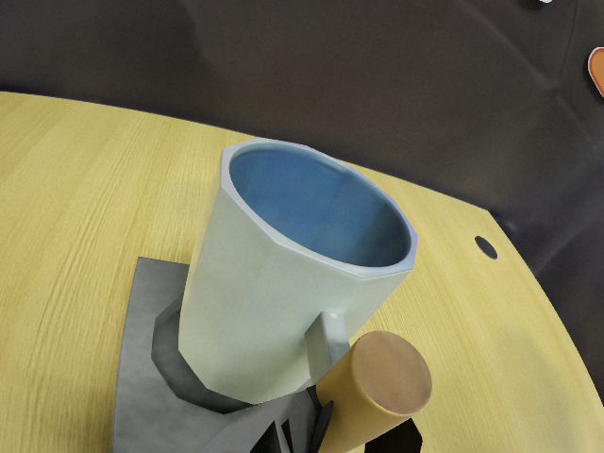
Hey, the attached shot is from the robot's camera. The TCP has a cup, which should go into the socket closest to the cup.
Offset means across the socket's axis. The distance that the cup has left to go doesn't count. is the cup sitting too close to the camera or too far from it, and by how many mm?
too far from the camera, 4.2 mm
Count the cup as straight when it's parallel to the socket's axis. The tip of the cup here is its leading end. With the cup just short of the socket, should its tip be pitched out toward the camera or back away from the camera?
Back away from the camera
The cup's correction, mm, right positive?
-12.0 mm
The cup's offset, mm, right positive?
12.0 mm
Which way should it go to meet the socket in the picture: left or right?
Left
